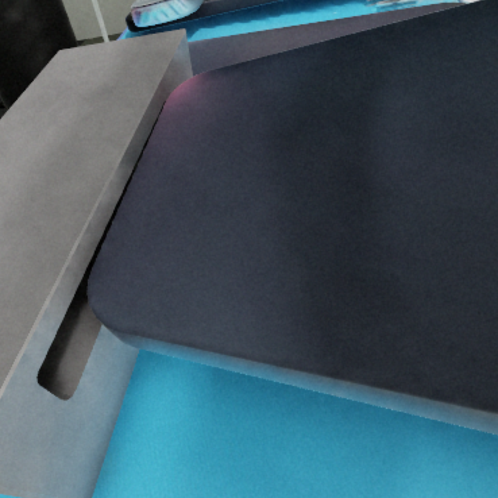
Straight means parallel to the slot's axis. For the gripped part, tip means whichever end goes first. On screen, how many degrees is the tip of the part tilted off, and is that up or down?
6°, down
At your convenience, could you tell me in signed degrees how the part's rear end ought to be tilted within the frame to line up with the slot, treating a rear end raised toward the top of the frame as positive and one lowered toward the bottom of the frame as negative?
-6°
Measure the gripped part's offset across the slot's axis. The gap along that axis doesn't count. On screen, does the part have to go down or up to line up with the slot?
Down
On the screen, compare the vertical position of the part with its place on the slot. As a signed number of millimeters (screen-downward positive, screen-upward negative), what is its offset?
-9.2 mm
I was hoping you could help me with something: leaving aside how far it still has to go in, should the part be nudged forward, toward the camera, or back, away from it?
forward
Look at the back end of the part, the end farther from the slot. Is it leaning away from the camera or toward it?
Toward it
